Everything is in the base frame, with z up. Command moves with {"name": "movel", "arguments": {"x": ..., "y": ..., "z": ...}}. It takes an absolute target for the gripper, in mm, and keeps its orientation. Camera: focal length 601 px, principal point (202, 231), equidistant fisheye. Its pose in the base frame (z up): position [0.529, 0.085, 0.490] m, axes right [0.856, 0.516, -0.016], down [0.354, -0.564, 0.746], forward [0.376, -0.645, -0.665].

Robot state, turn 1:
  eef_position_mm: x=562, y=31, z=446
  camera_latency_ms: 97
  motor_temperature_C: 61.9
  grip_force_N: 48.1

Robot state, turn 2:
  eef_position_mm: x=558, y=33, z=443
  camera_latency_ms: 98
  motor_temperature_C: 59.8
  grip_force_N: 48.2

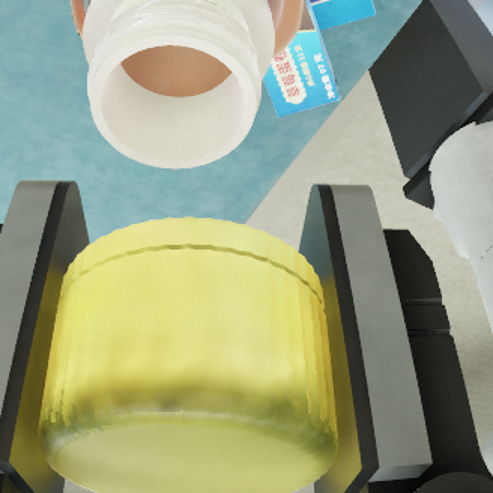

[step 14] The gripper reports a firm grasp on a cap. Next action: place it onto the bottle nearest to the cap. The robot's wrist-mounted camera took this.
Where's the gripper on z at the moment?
443 mm
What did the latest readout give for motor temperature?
59.8 C
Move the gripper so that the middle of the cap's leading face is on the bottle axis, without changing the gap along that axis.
{"name": "movel", "arguments": {"x": 552, "y": 36, "z": 443}}
